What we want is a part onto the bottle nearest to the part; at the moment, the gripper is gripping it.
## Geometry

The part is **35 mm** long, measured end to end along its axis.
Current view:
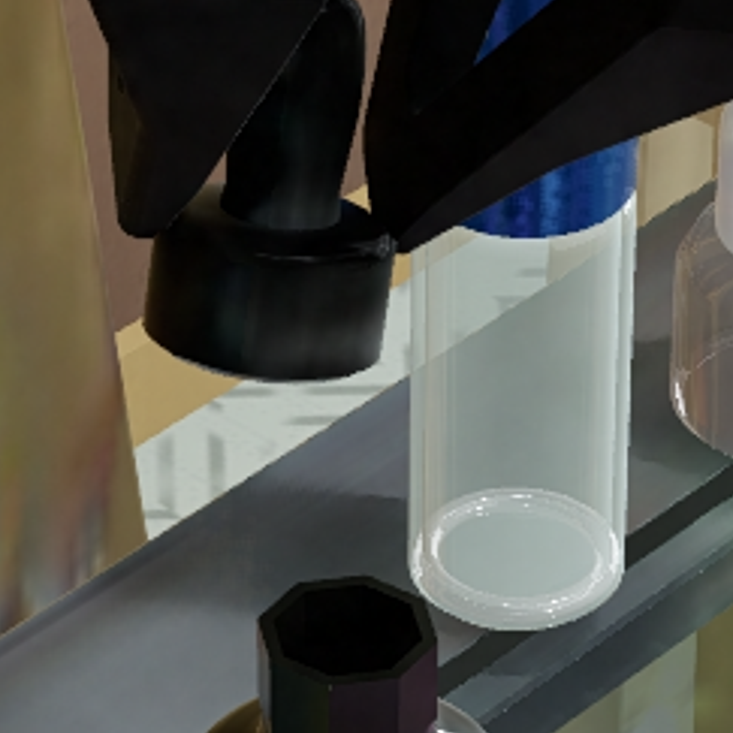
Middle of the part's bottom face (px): (260, 347)
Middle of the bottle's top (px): (347, 629)
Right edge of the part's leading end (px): (380, 362)
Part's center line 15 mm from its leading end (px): (281, 191)
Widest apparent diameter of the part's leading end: 241 px
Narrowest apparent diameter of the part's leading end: 79 px
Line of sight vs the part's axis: 71°

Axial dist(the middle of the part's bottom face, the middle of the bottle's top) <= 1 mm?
No
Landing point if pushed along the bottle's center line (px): (262, 619)
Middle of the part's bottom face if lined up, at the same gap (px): (347, 356)
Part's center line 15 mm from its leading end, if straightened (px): (259, 210)

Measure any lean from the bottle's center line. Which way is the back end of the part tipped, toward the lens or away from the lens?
Away from the lens

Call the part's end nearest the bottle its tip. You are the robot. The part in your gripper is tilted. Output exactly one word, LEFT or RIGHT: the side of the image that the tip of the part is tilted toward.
LEFT

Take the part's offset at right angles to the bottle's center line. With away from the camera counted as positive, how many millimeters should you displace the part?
-1.5 mm

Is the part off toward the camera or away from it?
away
